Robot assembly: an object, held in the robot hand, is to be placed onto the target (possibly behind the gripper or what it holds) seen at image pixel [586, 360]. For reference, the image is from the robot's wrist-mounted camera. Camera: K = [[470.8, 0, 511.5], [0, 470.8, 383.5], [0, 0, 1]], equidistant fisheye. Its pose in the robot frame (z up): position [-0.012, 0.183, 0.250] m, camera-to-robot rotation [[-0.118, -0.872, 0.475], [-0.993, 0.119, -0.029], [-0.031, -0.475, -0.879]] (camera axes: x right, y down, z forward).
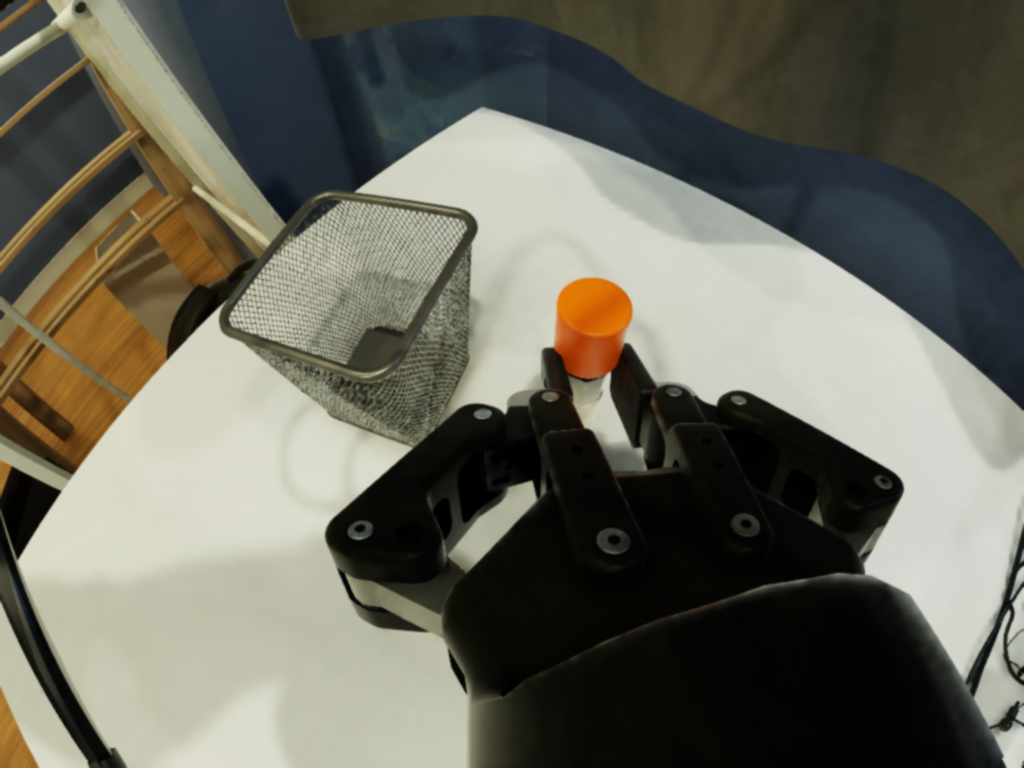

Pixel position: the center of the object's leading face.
[586, 350]

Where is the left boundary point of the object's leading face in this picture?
[553, 344]

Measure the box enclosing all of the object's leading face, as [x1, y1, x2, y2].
[553, 323, 619, 379]

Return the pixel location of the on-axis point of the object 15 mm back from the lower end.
[591, 325]

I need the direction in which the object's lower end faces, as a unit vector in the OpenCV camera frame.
[0.03, 0.49, 0.87]

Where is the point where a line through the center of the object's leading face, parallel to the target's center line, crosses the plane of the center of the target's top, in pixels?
[584, 363]

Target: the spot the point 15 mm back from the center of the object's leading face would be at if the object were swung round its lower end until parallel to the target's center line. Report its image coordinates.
[591, 326]

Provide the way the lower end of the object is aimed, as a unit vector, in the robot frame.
[-0.02, 0.00, -1.00]

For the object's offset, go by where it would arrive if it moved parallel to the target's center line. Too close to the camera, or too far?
Too close.

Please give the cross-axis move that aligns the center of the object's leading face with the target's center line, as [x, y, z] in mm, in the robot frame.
[1.4, -1.0, 0.0]

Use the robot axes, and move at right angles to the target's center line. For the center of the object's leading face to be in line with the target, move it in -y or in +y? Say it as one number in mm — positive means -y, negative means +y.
+1

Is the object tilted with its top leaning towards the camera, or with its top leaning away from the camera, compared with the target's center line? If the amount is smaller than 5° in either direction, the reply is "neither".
neither

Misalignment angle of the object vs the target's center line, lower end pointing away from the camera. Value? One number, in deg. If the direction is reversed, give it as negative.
-1
